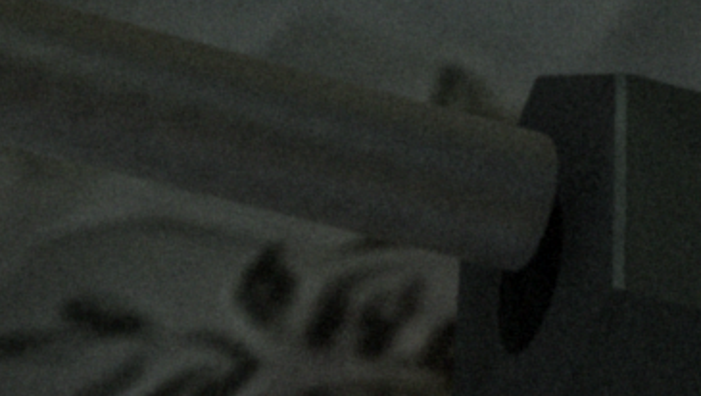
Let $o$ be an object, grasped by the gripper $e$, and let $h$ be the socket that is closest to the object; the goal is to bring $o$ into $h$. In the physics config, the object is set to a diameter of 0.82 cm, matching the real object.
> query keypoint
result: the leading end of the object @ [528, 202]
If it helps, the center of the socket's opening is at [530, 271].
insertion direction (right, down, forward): [0.92, 0.27, 0.27]
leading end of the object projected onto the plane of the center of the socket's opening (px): [569, 213]
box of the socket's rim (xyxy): [497, 190, 563, 354]
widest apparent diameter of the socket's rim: 168 px
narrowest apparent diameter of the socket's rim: 55 px
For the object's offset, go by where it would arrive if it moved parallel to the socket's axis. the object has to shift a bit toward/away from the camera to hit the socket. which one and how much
away, 4.4 mm
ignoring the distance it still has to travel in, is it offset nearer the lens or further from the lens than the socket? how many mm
nearer the lens, 4.4 mm
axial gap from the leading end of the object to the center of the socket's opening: 2.6 mm
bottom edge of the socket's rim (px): [510, 354]
